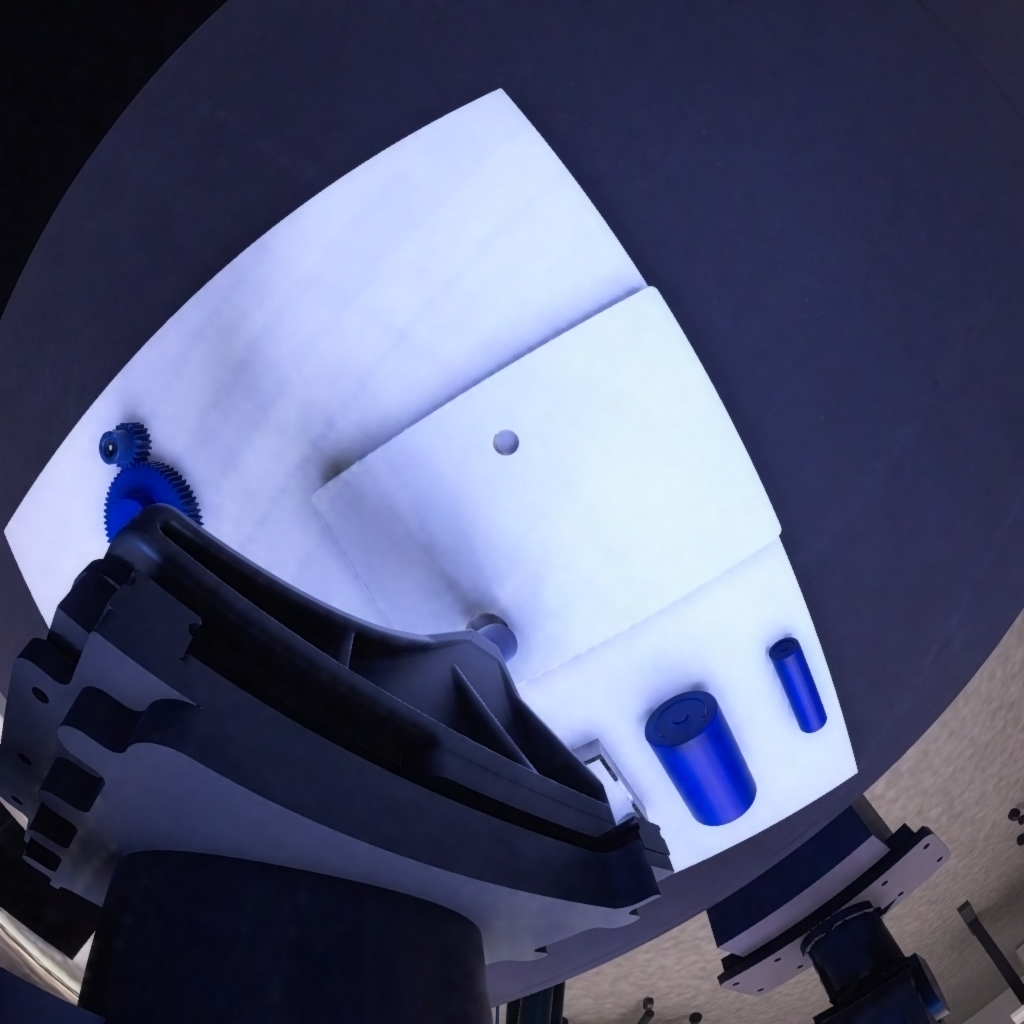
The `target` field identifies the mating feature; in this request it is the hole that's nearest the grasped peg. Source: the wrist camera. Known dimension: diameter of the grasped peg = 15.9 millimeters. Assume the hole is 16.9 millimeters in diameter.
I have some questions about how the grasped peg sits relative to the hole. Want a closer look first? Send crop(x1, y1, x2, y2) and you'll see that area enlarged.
crop(460, 580, 570, 690)
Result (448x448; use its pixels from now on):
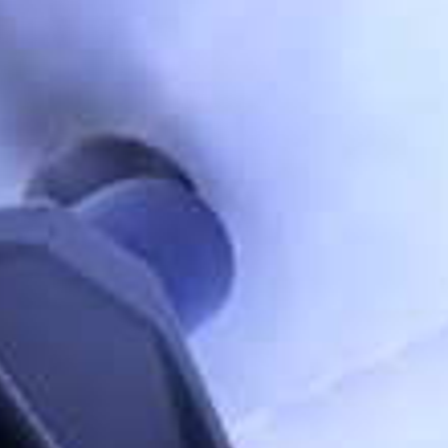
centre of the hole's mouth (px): x=111, y=221
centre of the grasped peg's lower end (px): x=153, y=260
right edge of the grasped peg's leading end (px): x=234, y=283
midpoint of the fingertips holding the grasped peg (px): x=7, y=307
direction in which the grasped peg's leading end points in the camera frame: [0.30, 0.02, 0.96]
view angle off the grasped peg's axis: 23 degrees
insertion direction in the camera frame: [0.05, -0.18, 0.98]
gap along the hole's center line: 0.38 cm
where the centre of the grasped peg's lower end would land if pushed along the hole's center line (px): x=156, y=243
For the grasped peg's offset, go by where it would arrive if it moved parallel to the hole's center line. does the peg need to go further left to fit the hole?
yes
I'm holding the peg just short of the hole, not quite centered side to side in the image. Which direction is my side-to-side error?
Rightward.
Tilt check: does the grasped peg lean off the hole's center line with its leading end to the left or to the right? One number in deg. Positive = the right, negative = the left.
16
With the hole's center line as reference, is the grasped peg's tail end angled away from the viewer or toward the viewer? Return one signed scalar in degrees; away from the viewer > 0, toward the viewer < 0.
-8
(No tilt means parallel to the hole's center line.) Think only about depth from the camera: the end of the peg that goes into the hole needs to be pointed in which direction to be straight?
Toward the camera
